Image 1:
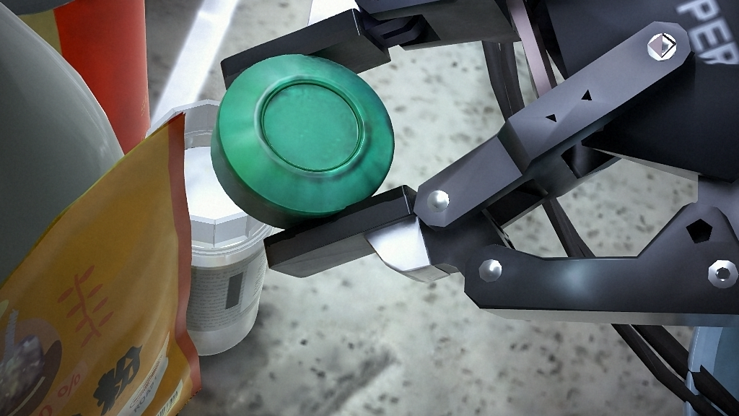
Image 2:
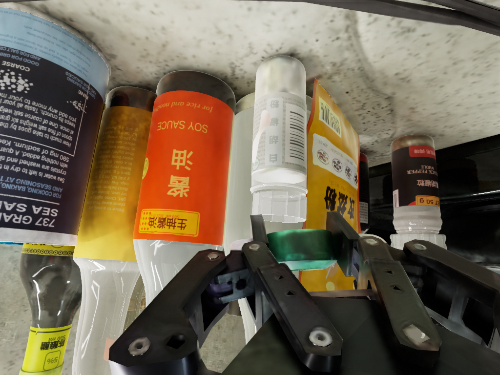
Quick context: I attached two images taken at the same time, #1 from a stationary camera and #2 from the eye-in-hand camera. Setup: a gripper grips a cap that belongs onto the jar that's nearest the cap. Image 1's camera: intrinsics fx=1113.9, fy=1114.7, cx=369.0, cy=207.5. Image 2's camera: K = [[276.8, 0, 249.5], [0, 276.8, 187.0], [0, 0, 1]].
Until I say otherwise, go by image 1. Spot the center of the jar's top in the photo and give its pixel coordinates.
[211, 159]
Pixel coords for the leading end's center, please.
[293, 156]
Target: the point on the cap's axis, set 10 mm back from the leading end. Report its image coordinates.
[301, 139]
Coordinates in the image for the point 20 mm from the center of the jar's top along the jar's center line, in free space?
[213, 119]
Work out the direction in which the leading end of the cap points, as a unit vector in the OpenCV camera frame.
[-0.26, 0.36, 0.90]
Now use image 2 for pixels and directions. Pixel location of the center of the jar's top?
[278, 219]
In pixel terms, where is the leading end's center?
[295, 234]
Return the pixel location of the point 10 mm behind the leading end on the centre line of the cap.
[297, 252]
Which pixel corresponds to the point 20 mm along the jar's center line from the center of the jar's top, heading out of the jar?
[276, 250]
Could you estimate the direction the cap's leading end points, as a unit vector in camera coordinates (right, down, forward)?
[-0.04, -0.95, 0.32]
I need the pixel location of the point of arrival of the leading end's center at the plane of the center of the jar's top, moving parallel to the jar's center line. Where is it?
[296, 216]
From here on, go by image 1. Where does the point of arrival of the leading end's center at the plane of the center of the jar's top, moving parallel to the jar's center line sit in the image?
[289, 177]
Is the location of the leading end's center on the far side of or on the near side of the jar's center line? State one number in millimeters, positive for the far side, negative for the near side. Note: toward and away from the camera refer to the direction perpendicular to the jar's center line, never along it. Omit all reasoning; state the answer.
-2.3
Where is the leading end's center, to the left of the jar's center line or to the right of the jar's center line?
Right
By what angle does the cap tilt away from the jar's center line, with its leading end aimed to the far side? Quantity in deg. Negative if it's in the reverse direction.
+4
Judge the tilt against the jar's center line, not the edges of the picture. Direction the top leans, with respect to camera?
Toward the camera.
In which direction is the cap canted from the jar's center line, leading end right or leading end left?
Left
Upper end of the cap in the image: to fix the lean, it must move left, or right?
left
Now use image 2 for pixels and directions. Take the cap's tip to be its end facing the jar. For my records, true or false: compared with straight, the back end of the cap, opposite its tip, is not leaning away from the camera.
True
